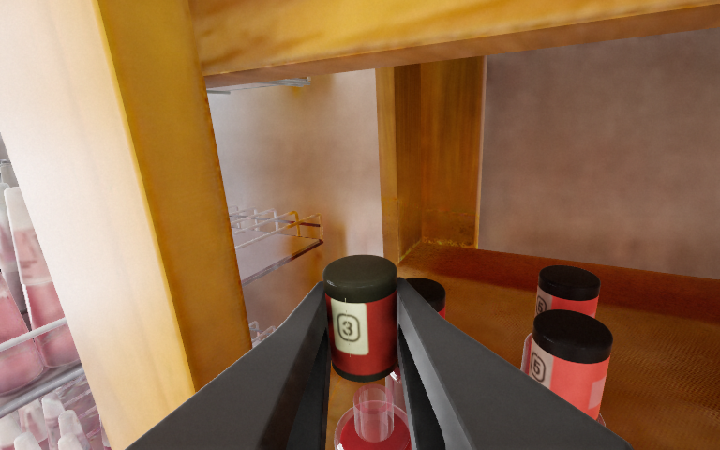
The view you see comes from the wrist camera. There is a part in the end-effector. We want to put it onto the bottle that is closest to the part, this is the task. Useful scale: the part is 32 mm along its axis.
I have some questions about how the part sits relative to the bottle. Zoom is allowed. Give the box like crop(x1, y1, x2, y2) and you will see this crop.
crop(220, 230, 440, 450)
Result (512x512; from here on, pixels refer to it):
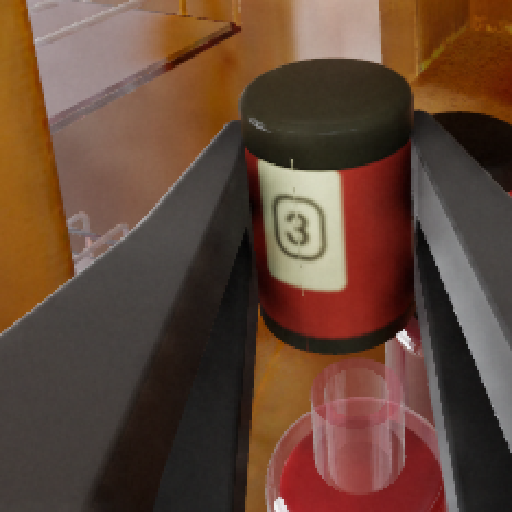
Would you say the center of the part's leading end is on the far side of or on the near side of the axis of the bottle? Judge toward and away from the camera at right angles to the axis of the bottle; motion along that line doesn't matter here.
Far side
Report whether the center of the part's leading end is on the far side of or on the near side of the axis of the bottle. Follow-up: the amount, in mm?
Far side, 3 mm
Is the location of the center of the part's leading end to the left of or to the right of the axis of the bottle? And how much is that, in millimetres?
Left, 2 mm
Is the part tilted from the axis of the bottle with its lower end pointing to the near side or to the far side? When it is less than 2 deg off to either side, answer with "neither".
neither
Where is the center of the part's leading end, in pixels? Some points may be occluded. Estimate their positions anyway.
(337, 298)
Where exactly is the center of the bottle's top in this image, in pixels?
(356, 391)
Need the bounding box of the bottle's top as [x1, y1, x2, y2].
[310, 357, 403, 429]
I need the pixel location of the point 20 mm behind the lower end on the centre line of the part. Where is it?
(330, 170)
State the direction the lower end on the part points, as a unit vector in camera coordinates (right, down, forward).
[0.05, 0.95, 0.31]
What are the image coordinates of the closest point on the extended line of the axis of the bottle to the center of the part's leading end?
(351, 309)
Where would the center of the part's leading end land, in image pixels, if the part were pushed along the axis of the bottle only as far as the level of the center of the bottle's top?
(342, 378)
